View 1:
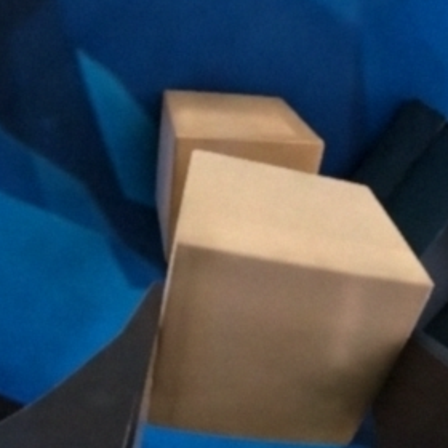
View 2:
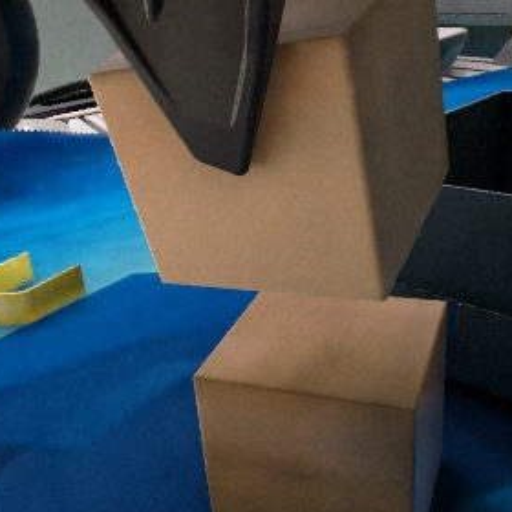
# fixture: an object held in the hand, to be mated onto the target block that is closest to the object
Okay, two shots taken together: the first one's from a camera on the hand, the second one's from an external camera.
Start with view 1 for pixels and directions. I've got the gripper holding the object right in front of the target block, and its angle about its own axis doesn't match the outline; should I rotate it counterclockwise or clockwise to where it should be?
Rotate it 5.9° counterclockwise.
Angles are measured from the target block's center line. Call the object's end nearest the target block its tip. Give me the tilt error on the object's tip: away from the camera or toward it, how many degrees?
Away from the camera, 9.6°
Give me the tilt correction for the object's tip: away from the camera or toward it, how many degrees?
Toward the camera, 9.6°
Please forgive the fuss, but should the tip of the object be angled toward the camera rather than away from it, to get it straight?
Yes
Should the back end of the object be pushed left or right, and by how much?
Right, 7.9°
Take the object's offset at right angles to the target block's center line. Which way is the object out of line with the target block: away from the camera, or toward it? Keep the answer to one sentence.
It is out of line toward the camera.
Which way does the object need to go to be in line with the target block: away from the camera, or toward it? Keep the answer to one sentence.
It needs to go away from the camera.
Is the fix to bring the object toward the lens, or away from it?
Away from the lens, 4.1 mm.
